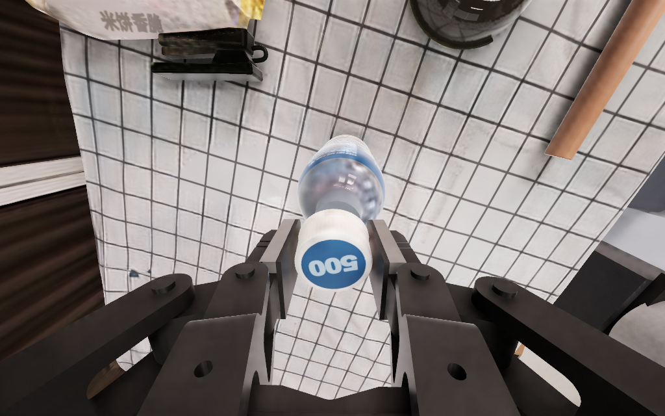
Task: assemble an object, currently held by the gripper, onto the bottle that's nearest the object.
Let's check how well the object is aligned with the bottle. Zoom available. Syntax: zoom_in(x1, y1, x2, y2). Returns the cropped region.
zoom_in(250, 160, 370, 280)
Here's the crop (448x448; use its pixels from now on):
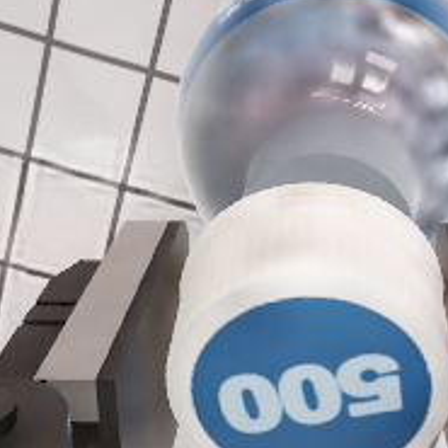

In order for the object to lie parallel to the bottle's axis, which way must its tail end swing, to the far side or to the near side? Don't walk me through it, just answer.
near side

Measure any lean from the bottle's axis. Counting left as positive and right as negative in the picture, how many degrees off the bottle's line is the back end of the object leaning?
-5°

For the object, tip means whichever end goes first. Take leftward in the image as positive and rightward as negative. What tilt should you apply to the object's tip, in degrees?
-5°

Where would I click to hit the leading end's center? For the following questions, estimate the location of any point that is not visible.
x=311, y=296

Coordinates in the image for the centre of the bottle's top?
x=324, y=238

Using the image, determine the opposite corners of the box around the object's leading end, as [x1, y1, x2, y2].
[181, 182, 442, 394]

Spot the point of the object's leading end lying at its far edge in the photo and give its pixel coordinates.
x=297, y=394

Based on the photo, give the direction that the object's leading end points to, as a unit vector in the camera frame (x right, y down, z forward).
[0.01, -0.47, 0.88]

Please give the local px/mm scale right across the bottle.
7.2

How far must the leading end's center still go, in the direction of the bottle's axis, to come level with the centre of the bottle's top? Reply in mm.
17.1 mm

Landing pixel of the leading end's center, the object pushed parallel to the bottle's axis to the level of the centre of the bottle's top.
x=320, y=236
